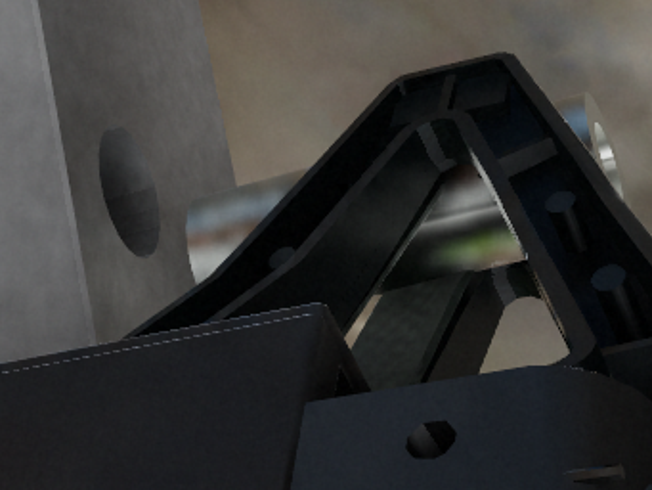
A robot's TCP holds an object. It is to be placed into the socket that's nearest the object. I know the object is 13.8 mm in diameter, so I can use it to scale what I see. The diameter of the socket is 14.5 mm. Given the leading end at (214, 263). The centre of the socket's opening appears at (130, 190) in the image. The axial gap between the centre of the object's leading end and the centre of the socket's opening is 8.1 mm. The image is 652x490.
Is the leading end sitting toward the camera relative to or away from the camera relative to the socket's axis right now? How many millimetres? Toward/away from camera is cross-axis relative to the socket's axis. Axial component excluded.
Toward, 1.9 mm
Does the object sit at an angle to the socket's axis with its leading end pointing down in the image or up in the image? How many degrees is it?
0°
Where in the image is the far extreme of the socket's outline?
(154, 185)
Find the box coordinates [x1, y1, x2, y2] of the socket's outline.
[98, 124, 159, 258]
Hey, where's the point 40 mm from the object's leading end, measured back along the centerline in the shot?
(588, 167)
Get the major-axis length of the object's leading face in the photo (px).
136 px
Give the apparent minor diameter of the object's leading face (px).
45 px
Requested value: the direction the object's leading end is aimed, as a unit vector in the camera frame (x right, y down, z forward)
[-0.88, 0.32, 0.34]
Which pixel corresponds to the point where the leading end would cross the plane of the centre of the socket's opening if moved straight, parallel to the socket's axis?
(145, 280)
